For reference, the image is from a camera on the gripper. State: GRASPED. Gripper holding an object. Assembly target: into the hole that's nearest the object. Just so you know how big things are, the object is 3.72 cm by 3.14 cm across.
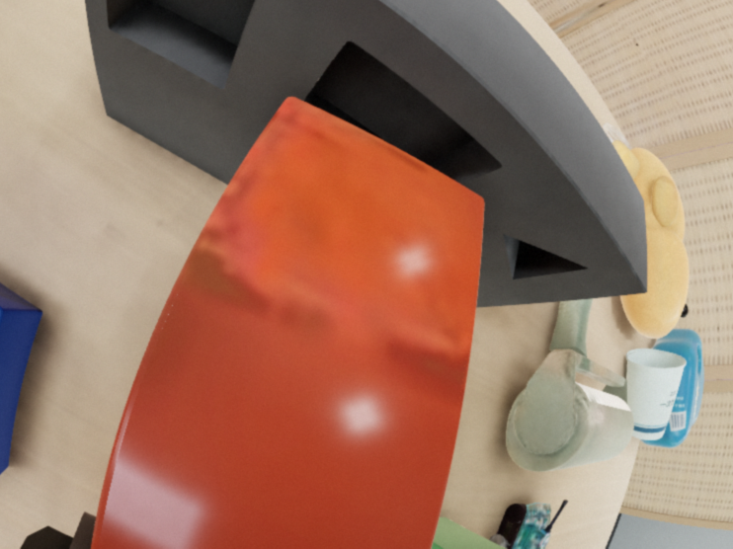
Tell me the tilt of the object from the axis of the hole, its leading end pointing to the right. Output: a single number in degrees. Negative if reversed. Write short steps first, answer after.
Leading end at [357, 193]
50 mm back along its center line: [270, 467]
If it were straight, that would be at [254, 451]
The difference has a component of 19.4 px to the right
At about 6.57 px/mm, that's 19.4 / 6.57 = 3.0 mm
Its rear end leans asin(3.0 / 50) = 3° that way, so its leading end points to the left
So: -3
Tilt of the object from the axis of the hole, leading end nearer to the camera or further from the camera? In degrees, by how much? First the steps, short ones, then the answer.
If it were straight, the object would be seen about 60° from end-on
It's seen about 51° from end-on
Its rear end leans 60 - 51 = 9° nearer to the camera, so its leading end points further from the camera
So: further, 9 degrees
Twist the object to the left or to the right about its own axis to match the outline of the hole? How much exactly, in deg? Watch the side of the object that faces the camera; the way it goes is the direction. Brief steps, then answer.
Across its leading end, its midline runs from [270, 153] to [438, 233]
Matched to the hole, that would run from [275, 142] to [428, 240]
So it's rolled about 11° to the left
So: right, 11 degrees
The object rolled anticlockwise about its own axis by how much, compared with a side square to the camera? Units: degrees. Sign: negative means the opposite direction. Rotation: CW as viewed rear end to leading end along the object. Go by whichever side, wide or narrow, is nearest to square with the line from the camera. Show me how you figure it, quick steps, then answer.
Across its leading end, its midline runs from [270, 153] to [438, 233]
Square to the camera, that would run from [268, 164] to [446, 226]
So it's rolled about 10° clockwise
So: -10
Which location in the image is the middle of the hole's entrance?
[385, 141]
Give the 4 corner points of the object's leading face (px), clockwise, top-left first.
[289, 91], [487, 195], [402, 262], [258, 197]
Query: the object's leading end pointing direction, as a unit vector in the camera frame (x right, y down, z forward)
[0.23, -0.84, 0.48]
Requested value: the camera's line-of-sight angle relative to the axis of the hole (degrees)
50 degrees
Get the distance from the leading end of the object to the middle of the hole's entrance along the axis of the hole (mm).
15.0 mm
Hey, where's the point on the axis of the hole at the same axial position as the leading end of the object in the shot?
[361, 195]
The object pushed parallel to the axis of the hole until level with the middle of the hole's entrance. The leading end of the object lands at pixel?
[382, 139]
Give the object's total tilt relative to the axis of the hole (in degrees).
10 degrees
